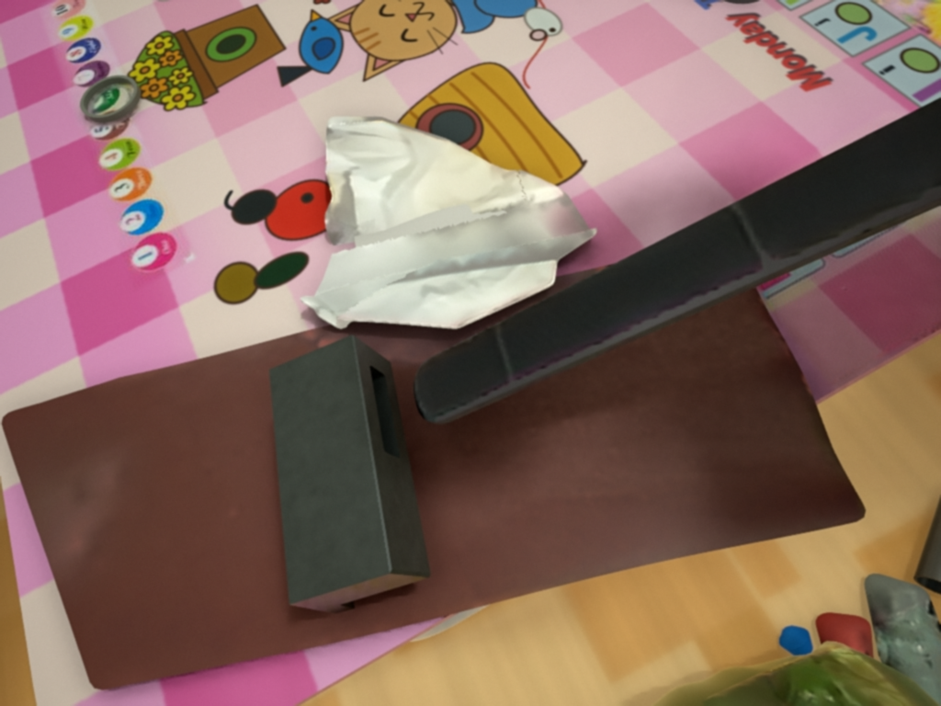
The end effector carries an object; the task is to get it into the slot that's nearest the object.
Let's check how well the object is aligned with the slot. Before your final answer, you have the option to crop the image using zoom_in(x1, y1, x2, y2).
zoom_in(300, 230, 670, 600)
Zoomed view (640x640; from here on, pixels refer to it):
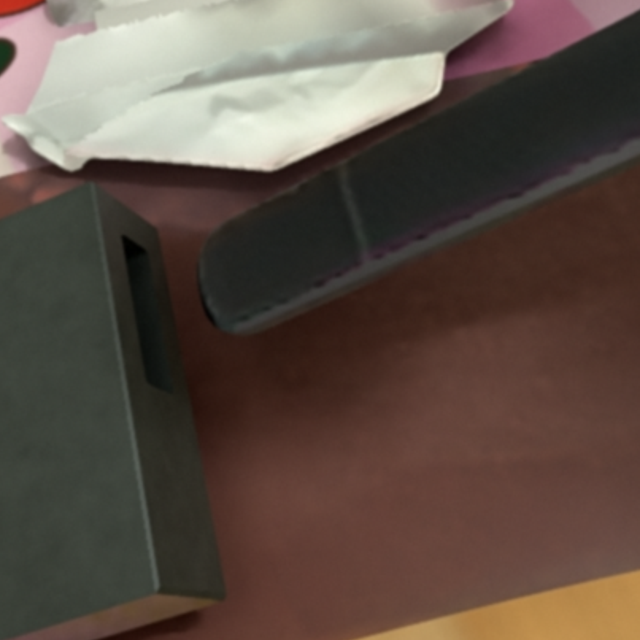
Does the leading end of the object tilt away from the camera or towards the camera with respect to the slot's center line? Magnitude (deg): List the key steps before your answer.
If it were straight, the object would be seen about 71° from end-on
It's seen about 56° from end-on
Its back end leans 71 - 56 = 15° towards the camera, so its leading end points away from the camera
Answer: Away, 15°
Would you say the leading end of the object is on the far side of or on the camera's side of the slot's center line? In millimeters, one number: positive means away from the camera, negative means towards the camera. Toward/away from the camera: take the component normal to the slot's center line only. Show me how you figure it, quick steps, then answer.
Leading end at (204, 292), slot at (147, 313)
Gap along the axis ≈ 4.0 mm
Pushed straight in, it lands at (183, 300)
Its miss has a component of 38.3 px away from the camera
Scale that way ≈ 2.31 px/mm
Offset = 38.3 / 2.31 = 16.6 mm
Answer: 16.6
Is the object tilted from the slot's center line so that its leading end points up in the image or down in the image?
Down
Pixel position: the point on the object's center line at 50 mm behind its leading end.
(461, 170)
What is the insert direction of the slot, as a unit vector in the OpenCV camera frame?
[-0.91, 0.35, 0.23]
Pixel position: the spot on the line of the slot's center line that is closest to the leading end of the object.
(169, 304)
